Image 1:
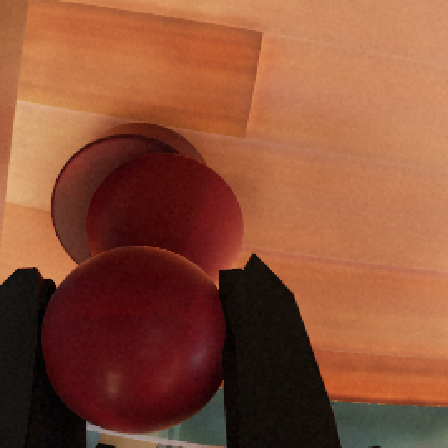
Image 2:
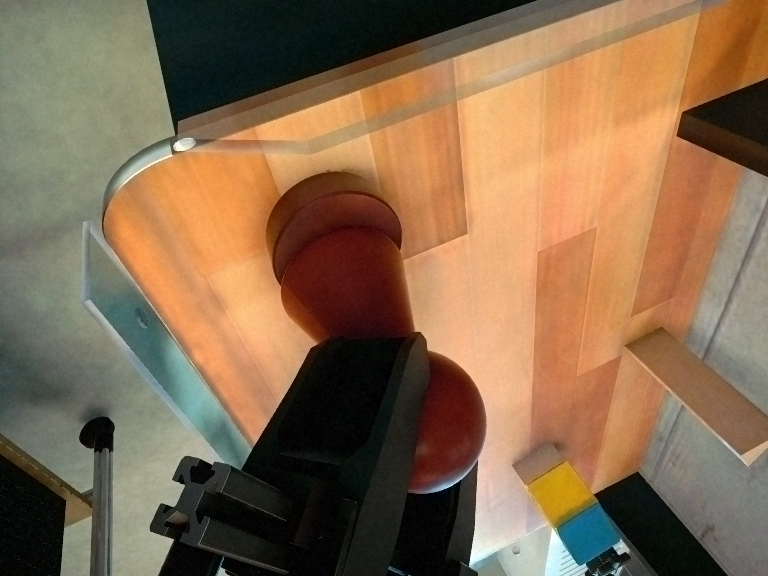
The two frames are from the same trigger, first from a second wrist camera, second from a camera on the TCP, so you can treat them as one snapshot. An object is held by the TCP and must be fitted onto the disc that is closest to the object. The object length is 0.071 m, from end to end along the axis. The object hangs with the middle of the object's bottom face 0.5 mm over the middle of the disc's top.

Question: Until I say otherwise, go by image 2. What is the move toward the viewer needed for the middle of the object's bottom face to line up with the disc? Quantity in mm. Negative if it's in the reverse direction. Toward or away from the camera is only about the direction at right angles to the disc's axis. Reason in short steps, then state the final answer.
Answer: Image 2: leading end at [343, 281], disc at [341, 254]
Image 1: leading end at [164, 228], disc at [128, 213]
Let g be the gap along the axis, d the offset away from image 2's camera, and s the offset to the right in image 2
s ≈ -3.4 mm
In image 2 it looks 7.4 mm out along the axis: 0.63 g + 0.78 d + 0.01 s = 7.4
In image 1 it looks 9.8 mm across the axis (right is positive): 0.93 d - 0.36 s = 9.8
Solving: g = 0.4 mm, d = 9.2 mm
So: 9.2
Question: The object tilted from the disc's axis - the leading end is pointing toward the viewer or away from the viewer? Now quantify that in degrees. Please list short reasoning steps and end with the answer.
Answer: Leading end at [343, 281]
50 mm back along its center line: [409, 404]
If it were straight, that would be at [410, 405]
The difference has a component of 1.4 px toward the viewer
At about 2.37 px/mm, that's 1.4 / 2.37 = 0.6 mm
Its back end leans asin(0.6 / 50) = 1° that way, so its leading end points away from the viewer
So: away, 1°
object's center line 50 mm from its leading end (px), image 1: [141, 326]
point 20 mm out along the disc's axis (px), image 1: [116, 242]
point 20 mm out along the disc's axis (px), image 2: [364, 295]
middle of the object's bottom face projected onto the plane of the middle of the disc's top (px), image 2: [342, 280]
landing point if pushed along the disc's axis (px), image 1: [164, 227]
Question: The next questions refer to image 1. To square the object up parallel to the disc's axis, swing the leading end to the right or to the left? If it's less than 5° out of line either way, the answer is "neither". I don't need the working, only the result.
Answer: neither
